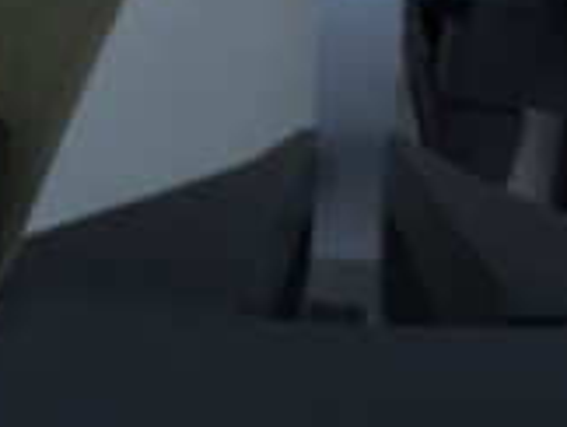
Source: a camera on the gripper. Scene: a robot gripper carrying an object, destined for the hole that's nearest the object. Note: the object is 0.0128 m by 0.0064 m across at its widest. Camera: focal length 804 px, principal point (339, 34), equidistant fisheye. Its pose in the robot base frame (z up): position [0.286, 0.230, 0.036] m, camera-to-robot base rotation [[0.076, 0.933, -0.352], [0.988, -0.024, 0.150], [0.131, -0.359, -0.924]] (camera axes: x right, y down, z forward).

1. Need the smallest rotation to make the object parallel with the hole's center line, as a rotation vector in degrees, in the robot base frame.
[-6, -10, -6]
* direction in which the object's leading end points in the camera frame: [-0.05, 0.92, 0.38]
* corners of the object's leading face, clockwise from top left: (309, 235), (379, 239), (379, 260), (307, 256)

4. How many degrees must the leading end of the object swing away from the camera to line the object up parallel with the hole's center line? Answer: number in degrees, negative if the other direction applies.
-12.1

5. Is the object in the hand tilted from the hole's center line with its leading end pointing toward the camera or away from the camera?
away
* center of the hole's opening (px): (326, 312)

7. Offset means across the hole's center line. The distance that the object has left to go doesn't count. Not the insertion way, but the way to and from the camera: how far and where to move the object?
4.2 mm farther from the camera

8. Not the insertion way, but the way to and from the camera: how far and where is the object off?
4.2 mm too close to the camera
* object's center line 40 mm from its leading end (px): (357, 44)
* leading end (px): (343, 247)

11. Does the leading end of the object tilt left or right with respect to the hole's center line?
right

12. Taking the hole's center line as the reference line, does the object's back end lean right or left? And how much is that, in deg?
left, 5.8°

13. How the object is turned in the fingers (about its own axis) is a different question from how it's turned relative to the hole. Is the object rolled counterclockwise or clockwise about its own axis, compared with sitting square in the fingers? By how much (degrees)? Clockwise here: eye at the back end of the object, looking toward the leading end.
clockwise, 0.8°
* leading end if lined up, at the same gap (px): (341, 237)
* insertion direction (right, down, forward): [-0.17, 0.97, 0.18]

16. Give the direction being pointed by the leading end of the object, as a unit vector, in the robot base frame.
[0.72, -0.02, -0.69]

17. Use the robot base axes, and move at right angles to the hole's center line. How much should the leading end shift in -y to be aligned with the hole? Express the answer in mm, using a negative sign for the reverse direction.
-0.3
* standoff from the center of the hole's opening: 16.7 mm
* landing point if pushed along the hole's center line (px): (328, 324)
